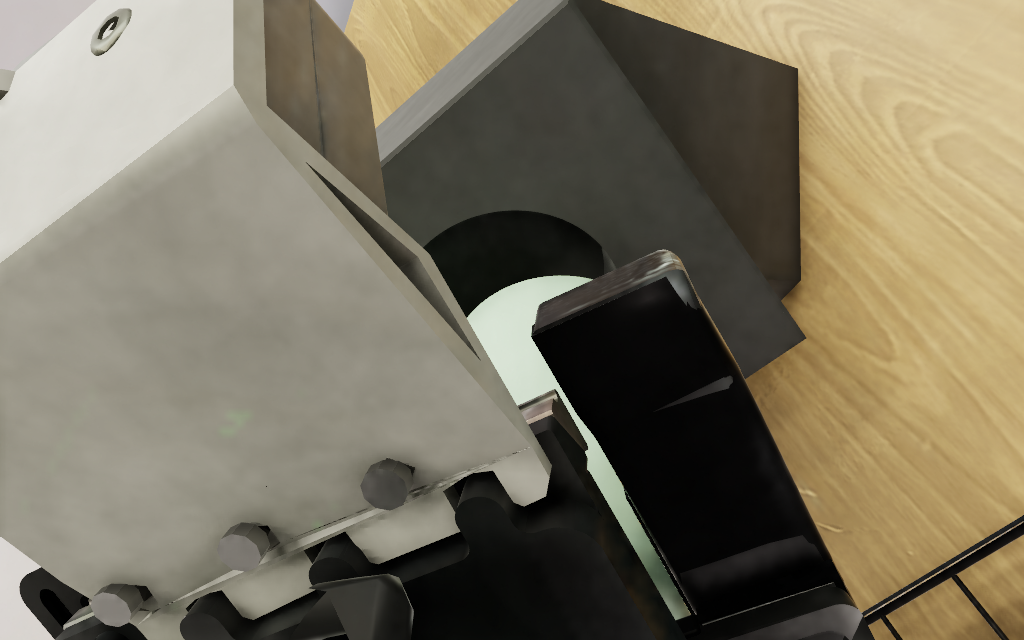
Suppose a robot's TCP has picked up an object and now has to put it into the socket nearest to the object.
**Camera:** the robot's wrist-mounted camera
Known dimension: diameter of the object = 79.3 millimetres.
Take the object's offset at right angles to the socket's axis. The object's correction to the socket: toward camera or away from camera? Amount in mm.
Toward camera, 22 mm.
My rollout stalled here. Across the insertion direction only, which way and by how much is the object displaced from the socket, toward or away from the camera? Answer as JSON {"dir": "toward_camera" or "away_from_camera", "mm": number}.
{"dir": "away_from_camera", "mm": 22}
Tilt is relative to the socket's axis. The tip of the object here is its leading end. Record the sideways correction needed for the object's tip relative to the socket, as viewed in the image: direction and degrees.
Left, 8°
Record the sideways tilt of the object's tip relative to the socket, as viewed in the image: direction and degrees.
Right, 8°
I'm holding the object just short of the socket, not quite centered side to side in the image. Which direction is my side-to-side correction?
Leftward.
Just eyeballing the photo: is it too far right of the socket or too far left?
It's too far right.
